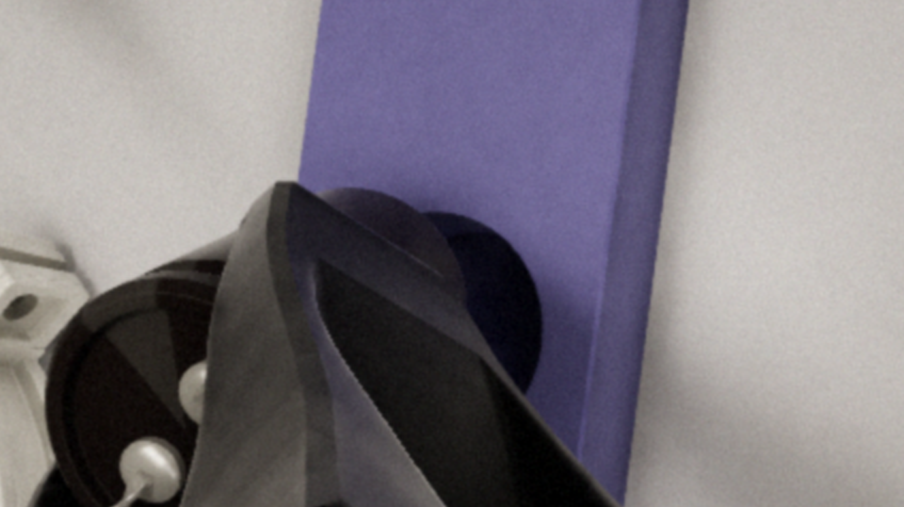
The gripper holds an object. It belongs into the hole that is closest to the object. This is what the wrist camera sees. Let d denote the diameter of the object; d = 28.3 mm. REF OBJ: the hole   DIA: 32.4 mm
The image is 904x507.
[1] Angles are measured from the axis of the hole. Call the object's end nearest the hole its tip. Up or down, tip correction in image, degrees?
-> Down 19°
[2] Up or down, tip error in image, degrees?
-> Up 19°
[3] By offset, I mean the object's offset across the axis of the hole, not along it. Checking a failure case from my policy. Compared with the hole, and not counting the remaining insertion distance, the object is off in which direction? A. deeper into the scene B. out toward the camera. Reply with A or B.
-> A
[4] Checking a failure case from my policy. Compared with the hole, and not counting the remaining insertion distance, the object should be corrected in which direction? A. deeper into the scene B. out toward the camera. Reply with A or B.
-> B
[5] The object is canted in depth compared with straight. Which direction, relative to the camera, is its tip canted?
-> Away from the camera
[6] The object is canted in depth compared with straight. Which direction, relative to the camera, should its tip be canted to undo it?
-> Toward the camera
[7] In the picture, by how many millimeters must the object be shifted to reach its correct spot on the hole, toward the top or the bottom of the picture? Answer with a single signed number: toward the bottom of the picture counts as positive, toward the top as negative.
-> +2.4 mm
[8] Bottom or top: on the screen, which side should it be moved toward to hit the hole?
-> bottom
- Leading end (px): [360, 297]
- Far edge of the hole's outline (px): [322, 306]
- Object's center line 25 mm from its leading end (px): [283, 355]
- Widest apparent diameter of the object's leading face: 225 px
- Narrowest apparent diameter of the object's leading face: 204 px
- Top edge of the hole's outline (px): [455, 213]
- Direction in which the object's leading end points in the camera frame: [0.29, -0.30, 0.91]
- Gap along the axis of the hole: 10.1 mm
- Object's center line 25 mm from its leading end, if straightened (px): [253, 268]
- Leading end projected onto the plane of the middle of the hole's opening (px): [395, 306]
